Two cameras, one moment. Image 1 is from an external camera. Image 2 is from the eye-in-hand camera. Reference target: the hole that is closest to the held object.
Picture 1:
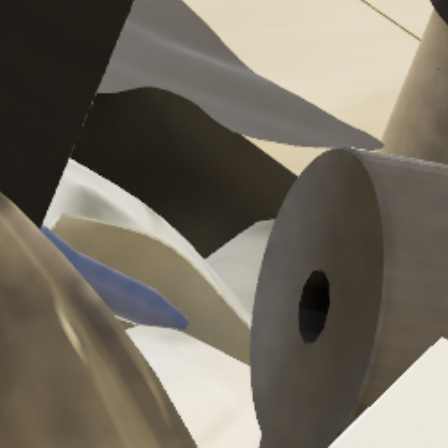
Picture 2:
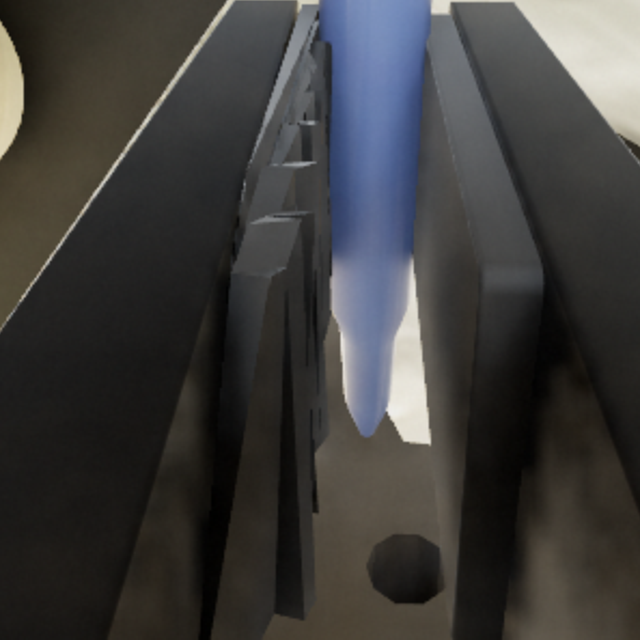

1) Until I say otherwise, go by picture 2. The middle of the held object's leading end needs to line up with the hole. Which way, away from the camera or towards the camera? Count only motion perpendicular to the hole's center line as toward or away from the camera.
Towards
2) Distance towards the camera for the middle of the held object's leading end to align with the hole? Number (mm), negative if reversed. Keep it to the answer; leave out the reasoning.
+2.9
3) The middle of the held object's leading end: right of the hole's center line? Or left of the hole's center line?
Left
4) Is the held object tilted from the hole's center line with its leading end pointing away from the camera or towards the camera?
Away
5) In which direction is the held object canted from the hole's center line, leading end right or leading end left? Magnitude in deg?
1° left
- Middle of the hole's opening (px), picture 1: (313, 306)
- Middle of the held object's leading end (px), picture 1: (185, 324)
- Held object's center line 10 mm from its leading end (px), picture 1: (129, 300)
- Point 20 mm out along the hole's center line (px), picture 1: (192, 287)
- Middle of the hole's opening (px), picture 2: (407, 567)
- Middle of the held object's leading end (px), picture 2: (367, 430)
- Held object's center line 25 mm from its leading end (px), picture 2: (369, 307)
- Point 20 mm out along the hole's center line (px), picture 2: (411, 457)
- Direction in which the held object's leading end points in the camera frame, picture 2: [0.01, 0.81, 0.59]
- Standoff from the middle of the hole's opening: 21.6 mm
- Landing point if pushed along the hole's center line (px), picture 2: (366, 547)
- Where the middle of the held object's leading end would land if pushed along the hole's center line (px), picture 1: (317, 344)
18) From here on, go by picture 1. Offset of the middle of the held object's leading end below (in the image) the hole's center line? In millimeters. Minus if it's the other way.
+5.6
